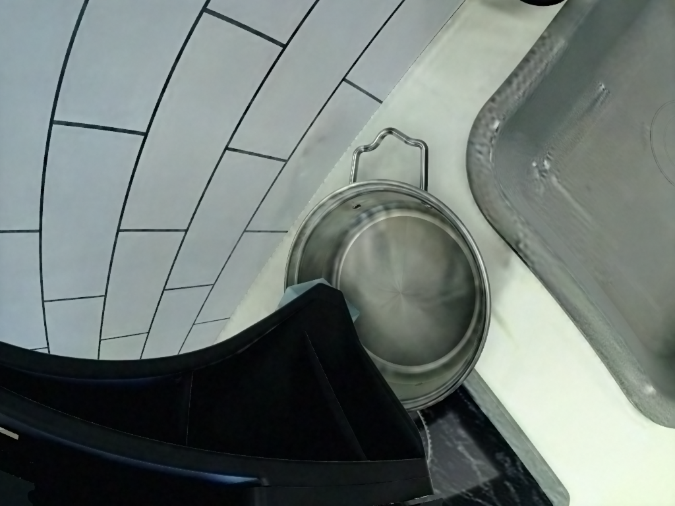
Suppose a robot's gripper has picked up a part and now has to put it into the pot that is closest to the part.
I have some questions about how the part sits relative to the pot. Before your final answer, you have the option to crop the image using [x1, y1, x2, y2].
[150, 116, 540, 506]
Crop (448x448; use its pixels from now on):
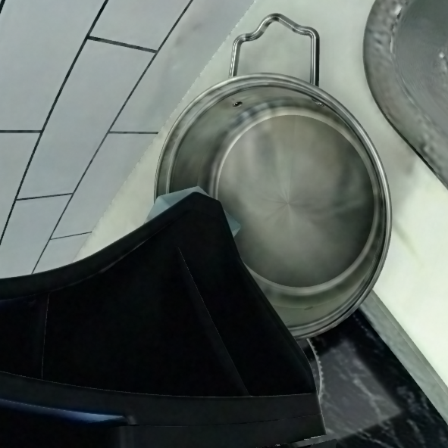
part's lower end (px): (205, 227)
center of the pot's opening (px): (250, 213)
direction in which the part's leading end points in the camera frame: [0.56, -0.10, 0.82]
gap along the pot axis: 2 mm
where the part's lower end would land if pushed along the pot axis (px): (209, 226)
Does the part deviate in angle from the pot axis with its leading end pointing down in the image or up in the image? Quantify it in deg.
5° up
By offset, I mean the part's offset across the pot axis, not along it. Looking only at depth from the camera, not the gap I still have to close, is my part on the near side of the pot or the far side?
It's on the far side.
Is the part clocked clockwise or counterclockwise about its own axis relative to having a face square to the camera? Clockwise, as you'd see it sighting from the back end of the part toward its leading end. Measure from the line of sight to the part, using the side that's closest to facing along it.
counterclockwise
